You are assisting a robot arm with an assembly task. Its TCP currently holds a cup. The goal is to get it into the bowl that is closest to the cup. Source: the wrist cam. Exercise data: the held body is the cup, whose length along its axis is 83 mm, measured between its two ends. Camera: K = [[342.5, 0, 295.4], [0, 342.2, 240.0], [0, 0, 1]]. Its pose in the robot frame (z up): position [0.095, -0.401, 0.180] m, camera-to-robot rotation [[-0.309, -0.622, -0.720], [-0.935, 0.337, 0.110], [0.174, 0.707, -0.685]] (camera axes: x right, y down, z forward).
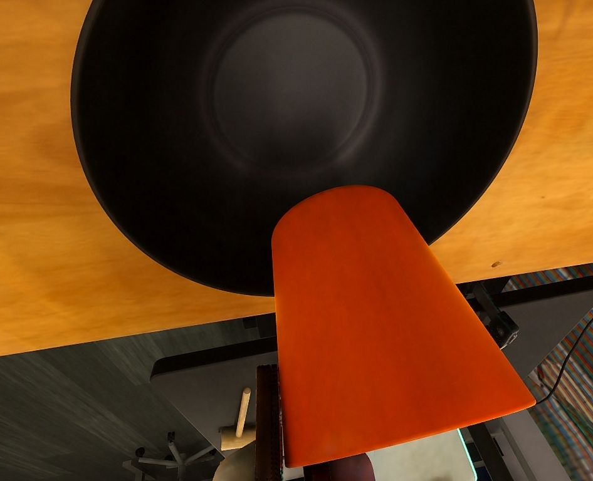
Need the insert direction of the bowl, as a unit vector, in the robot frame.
[0.00, 0.00, -1.00]
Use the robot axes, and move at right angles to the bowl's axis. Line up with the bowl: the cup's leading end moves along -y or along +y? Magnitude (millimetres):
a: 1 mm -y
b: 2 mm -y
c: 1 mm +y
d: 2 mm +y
b
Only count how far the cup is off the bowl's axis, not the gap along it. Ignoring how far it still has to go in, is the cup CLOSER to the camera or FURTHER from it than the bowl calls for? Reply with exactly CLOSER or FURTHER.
FURTHER
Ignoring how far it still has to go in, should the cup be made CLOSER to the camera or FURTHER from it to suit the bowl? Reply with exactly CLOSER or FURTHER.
CLOSER
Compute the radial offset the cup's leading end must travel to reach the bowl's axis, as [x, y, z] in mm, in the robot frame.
[25.5, -1.6, 0.0]
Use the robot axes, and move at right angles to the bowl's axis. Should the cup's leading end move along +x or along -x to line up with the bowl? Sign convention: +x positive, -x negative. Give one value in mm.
25
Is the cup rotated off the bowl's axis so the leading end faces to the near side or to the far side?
near side
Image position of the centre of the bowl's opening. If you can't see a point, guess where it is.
(318, 170)
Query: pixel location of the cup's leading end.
(333, 224)
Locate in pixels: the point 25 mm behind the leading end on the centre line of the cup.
(350, 274)
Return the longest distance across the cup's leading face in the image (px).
125 px
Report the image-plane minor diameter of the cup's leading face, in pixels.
65 px
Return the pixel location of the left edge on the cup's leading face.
(276, 244)
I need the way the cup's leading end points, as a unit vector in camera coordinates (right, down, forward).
[-0.22, -0.83, 0.51]
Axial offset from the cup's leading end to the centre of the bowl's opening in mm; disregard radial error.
6 mm
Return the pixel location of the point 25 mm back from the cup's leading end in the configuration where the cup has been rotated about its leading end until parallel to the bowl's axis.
(349, 267)
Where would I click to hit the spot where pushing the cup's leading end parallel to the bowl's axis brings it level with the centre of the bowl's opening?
(329, 214)
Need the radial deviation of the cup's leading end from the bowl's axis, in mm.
26 mm
